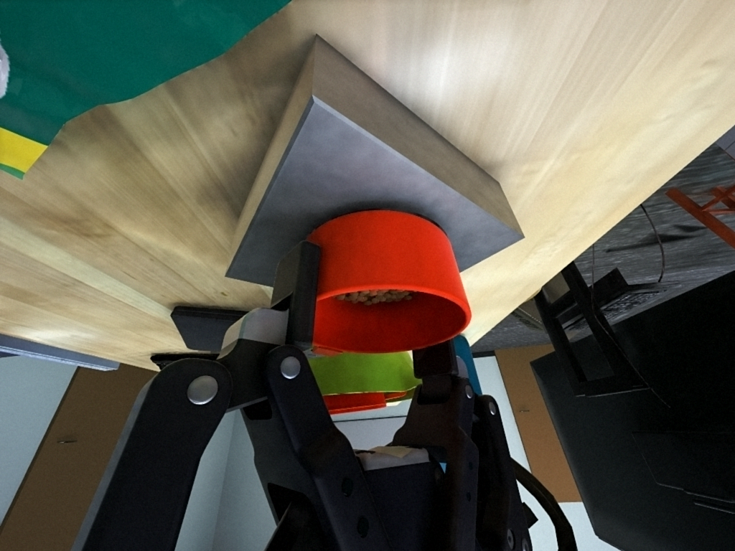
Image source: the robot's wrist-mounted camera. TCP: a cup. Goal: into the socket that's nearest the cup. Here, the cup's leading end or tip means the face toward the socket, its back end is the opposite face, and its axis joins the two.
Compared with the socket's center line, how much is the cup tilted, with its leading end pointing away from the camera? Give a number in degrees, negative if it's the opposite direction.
+2.1
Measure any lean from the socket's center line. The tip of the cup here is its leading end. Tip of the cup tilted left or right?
Right
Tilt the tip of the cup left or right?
Left
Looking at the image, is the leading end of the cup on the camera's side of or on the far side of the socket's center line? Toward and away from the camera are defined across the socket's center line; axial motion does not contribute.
Camera's side
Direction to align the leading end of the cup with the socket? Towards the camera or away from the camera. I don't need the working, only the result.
Away
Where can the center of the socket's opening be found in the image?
(374, 261)
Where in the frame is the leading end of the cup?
(375, 263)
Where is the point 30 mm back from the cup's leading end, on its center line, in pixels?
(378, 321)
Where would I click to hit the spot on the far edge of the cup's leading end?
(378, 297)
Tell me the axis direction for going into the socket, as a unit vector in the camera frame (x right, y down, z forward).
[-0.07, -0.86, 0.50]
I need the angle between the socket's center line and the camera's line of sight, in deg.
57.1°
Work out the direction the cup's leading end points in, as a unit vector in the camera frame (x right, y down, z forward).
[-0.02, -0.85, 0.53]
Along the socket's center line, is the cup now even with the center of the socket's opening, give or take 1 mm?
No
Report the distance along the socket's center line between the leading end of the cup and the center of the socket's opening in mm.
8 mm
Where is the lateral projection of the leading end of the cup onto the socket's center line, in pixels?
(375, 273)
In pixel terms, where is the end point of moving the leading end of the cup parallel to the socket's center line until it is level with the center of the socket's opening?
(374, 251)
